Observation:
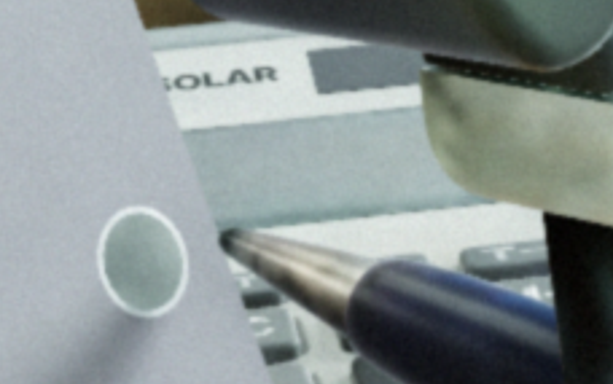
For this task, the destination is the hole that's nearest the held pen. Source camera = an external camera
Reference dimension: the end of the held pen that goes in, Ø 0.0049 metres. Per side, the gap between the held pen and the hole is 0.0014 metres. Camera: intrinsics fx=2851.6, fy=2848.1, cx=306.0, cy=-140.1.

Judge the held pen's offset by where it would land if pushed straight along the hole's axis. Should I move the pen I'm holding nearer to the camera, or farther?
I should move it nearer.
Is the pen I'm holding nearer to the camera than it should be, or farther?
It's farther than it should be.
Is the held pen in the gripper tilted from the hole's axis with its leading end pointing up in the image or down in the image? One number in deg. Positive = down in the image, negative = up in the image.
-28
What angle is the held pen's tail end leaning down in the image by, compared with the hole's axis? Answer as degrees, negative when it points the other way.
28
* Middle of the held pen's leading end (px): (223,237)
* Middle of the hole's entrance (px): (143,261)
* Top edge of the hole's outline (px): (130,213)
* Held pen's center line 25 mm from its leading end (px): (454,339)
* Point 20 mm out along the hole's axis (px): (305,217)
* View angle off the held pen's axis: 47 deg
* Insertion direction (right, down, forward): [-0.63, 0.26, 0.73]
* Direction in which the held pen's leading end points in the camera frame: [-0.69, -0.21, 0.69]
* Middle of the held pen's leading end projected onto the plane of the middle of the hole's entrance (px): (204,242)
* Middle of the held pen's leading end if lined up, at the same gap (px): (162,256)
